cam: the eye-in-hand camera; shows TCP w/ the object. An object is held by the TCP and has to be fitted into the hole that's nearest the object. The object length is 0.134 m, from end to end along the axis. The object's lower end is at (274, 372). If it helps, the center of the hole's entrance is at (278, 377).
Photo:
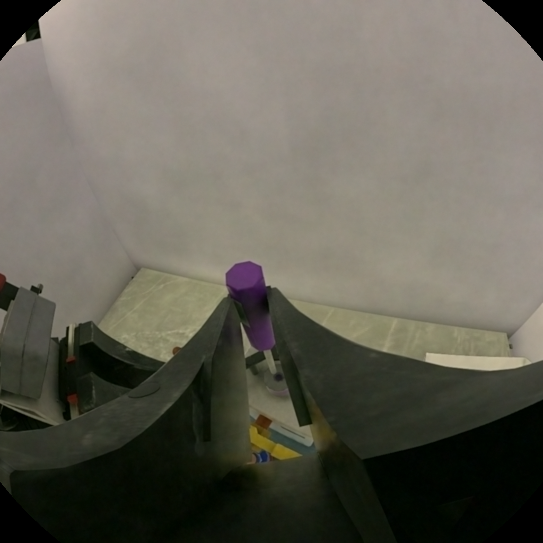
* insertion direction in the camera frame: [0.13, 0.70, 0.70]
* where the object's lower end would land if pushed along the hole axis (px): (275, 375)

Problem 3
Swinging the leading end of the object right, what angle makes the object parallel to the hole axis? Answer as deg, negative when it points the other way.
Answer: 0

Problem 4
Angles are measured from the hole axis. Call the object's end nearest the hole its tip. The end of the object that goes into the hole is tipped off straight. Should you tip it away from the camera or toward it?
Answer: toward

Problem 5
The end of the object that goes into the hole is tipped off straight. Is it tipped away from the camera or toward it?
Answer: away
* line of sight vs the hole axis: 20°

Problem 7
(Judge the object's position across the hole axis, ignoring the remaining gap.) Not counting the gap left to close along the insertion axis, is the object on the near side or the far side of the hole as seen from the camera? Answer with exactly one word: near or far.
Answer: far
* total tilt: 3°
